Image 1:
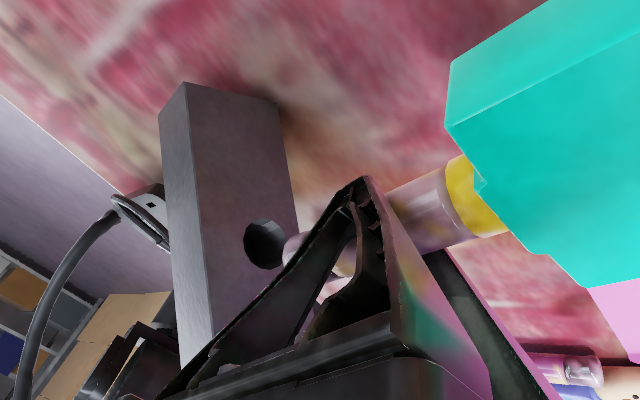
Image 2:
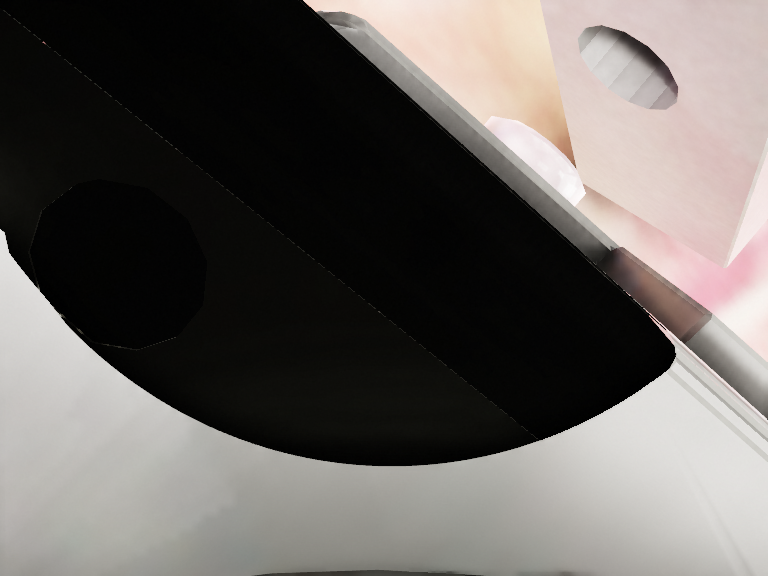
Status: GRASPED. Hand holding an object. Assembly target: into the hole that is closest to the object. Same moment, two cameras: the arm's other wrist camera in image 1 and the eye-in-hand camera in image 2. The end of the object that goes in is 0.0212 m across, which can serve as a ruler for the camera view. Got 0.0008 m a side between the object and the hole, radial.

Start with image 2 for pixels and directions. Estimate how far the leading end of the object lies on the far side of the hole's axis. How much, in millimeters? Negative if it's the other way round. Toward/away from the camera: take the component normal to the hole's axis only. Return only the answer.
-12.9

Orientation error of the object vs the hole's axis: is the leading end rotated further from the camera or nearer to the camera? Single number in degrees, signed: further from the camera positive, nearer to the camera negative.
-4

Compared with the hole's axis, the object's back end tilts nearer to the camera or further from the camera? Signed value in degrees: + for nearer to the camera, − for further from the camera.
-4

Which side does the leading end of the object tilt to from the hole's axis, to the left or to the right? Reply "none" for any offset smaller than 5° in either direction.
none
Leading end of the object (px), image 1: x=302, y=262
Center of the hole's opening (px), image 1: x=266, y=243
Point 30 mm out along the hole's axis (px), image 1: x=309, y=226
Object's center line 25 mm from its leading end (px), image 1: x=350, y=244
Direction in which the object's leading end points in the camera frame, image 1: [-0.66, 0.35, 0.66]
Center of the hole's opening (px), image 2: x=626, y=69
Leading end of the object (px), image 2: x=542, y=149
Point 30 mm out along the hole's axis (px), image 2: x=525, y=189
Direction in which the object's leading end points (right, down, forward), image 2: [0.64, -0.76, -0.09]
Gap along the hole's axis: 25.9 mm
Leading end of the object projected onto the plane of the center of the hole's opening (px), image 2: x=639, y=33
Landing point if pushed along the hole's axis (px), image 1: x=264, y=273
